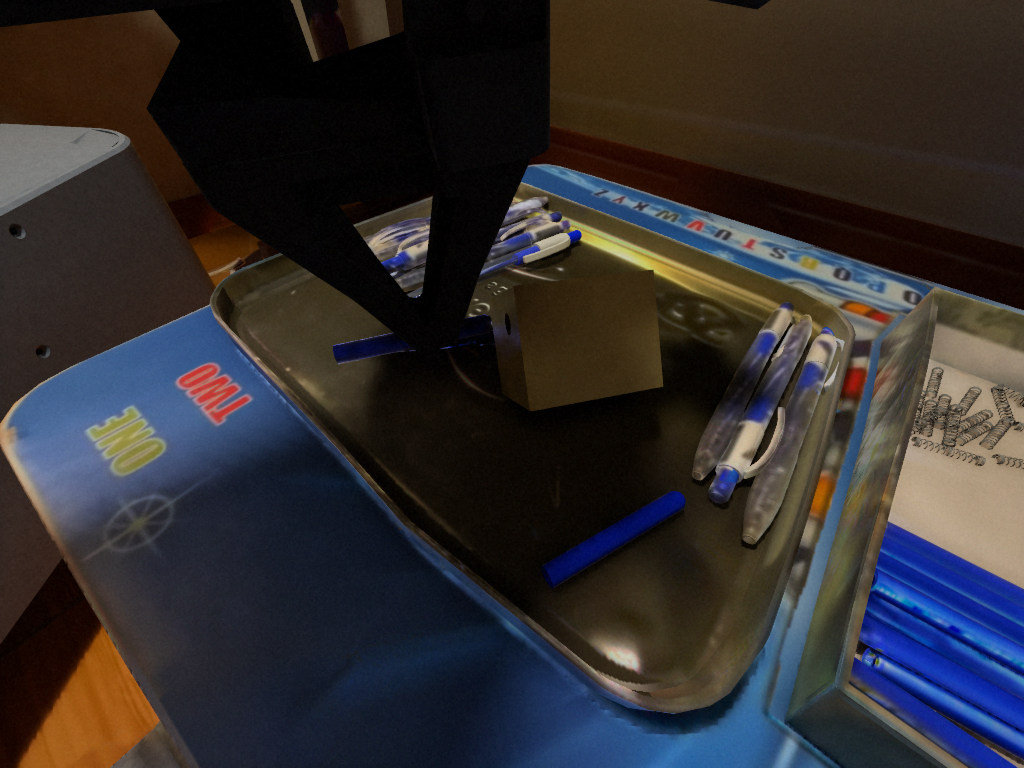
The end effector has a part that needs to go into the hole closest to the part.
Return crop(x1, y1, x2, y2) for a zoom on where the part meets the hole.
crop(440, 280, 540, 380)
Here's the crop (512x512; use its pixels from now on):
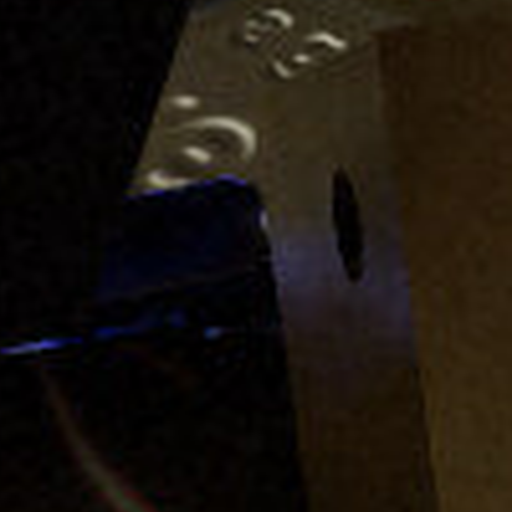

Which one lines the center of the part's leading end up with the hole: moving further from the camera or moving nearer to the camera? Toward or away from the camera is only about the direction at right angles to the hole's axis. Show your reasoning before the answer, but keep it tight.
Leading end at [264, 218], hole at [347, 225]
Gap along the axis ≈ 3.8 mm
Pushed straight in, it lands at [314, 211]
Its miss has a component of 30.2 px further from the camera
Scale that way ≈ 3.06 px/mm
Offset = 30.2 / 3.06 = 9.9 mm
Answer: nearer

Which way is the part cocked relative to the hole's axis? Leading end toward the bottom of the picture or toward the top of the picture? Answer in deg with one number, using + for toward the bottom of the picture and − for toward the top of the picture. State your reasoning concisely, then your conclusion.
Leading end at [264, 218]
10 mm back along its center line: [131, 246]
If it were straight, that would be at [130, 236]
The difference has a component of 9.8 px toward the bottom of the picture
At about 13.95 px/mm, that's 9.8 / 13.95 = 0.7 mm
Its back end leans asin(0.7 / 10) = 4° that way, so its leading end points toward the top of the picture
Answer: -4

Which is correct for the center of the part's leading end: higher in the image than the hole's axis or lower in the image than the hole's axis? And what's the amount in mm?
1.3 mm higher
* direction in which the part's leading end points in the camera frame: [0.96, -0.23, 0.16]
